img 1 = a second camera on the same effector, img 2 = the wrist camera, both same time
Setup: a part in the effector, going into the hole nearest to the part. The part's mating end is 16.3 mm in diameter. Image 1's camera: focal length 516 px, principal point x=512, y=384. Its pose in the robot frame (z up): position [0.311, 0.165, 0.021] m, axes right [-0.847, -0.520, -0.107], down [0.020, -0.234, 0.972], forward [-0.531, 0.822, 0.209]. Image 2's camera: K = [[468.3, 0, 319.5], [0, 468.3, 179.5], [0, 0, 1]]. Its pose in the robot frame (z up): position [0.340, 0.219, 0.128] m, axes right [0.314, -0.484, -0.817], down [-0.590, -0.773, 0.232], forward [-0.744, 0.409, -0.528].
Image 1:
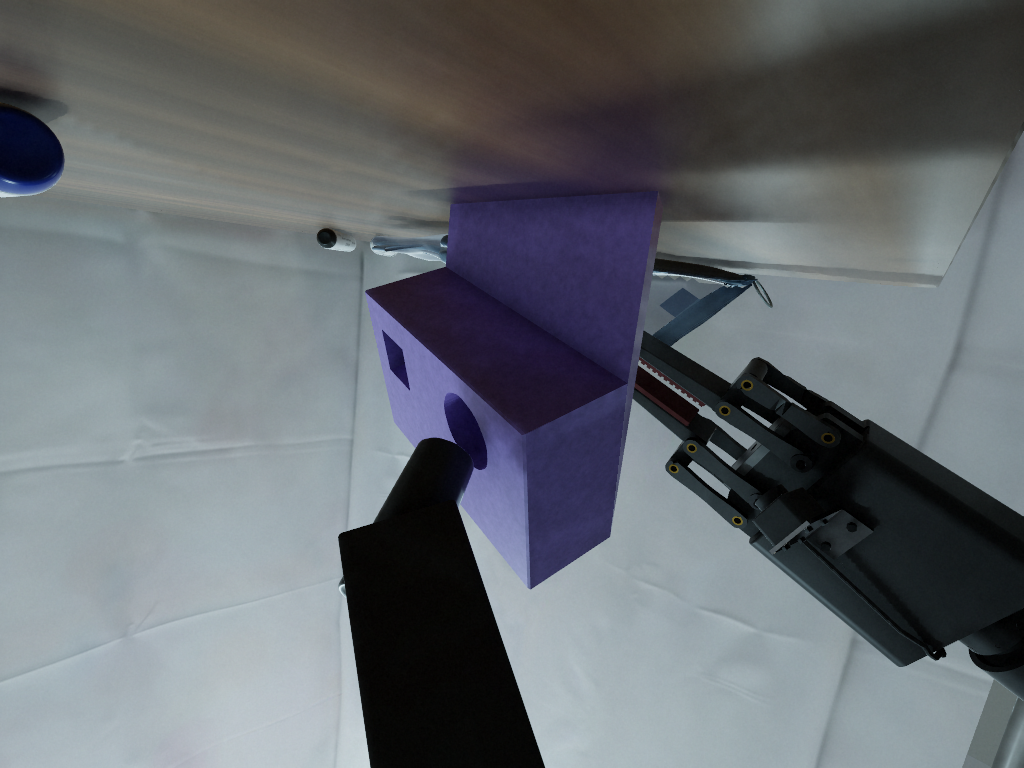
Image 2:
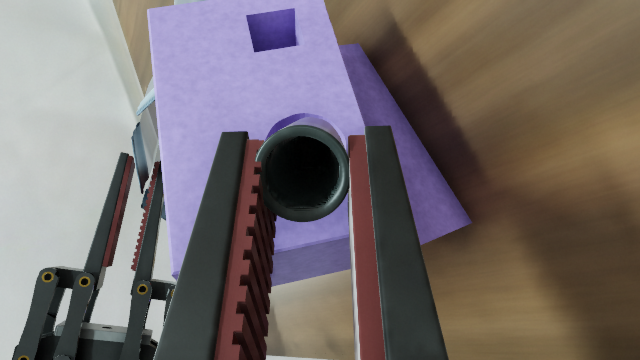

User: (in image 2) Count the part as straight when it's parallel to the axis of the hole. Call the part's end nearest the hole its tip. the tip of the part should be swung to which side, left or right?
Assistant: left

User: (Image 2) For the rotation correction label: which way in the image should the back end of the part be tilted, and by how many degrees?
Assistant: Right, 3°

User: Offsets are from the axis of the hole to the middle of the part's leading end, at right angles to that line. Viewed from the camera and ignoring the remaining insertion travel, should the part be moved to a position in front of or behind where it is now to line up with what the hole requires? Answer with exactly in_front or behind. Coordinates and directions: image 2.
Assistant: behind

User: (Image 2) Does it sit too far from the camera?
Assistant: No.

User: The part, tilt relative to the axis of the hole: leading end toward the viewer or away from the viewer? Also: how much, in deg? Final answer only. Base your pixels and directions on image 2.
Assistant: Away, 38°

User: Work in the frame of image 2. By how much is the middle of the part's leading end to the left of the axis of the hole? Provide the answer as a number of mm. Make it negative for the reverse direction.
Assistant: -1.6

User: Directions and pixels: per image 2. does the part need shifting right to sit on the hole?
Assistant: no
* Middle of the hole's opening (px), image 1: x=464, y=431
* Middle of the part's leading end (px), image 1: x=446, y=455
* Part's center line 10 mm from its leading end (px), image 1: x=430, y=489
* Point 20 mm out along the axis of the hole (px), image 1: x=394, y=464
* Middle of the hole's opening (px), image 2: x=305, y=147
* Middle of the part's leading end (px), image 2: x=311, y=147
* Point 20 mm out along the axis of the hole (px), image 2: x=304, y=102
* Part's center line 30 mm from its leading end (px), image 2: x=304, y=167
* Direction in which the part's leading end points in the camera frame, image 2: [0.03, -0.19, 0.98]
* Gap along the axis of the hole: 8.4 mm
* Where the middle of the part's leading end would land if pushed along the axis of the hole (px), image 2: x=311, y=164
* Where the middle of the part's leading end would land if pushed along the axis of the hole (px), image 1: x=475, y=441
